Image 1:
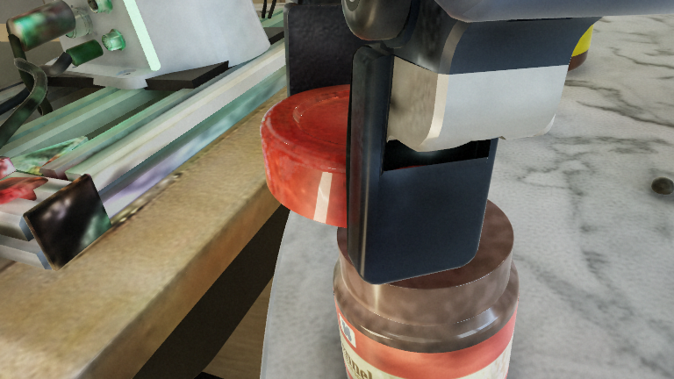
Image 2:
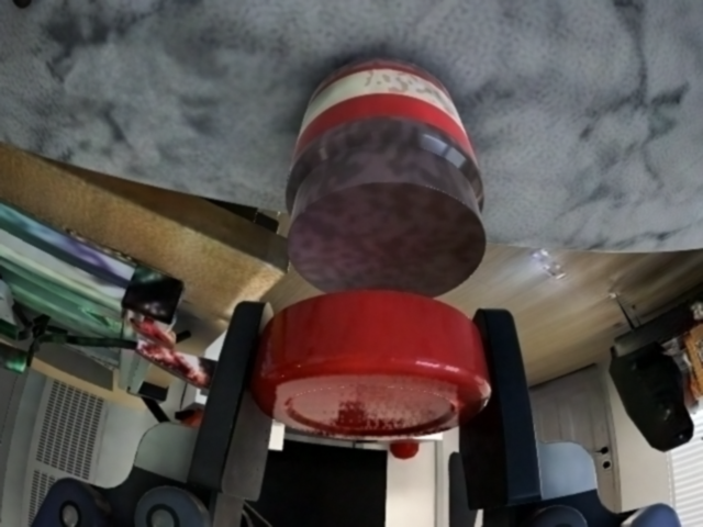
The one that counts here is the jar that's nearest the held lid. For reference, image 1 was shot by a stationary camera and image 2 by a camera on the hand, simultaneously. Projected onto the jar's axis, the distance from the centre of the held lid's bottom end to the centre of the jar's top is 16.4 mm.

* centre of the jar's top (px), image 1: (422, 227)
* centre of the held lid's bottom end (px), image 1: (369, 171)
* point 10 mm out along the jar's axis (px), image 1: (421, 190)
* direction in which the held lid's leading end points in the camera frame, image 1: [0.00, 0.87, 0.50]
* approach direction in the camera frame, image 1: [0.11, 0.85, 0.52]
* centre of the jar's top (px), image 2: (386, 258)
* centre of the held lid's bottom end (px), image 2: (371, 355)
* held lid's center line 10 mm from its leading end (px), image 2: (369, 402)
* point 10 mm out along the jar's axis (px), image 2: (387, 302)
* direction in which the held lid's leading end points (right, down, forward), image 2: [0.05, -0.74, 0.67]
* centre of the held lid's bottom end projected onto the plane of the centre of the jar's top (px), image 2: (372, 286)
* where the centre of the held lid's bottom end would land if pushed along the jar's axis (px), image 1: (375, 232)

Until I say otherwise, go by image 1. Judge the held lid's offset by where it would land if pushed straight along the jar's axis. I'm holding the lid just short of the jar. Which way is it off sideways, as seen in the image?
Left.

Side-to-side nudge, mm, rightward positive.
11 mm

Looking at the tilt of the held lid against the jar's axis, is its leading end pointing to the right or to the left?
left

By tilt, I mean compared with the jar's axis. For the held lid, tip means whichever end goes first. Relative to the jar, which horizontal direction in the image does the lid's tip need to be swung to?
Right

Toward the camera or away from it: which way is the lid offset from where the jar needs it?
Toward

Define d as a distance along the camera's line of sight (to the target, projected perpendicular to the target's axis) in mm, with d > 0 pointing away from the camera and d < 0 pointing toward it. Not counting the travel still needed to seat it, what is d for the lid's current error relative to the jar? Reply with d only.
-1

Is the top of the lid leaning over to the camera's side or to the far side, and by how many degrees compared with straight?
To the far side, 2 degrees.

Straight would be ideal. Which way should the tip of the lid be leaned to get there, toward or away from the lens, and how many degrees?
Away from the lens, 2°
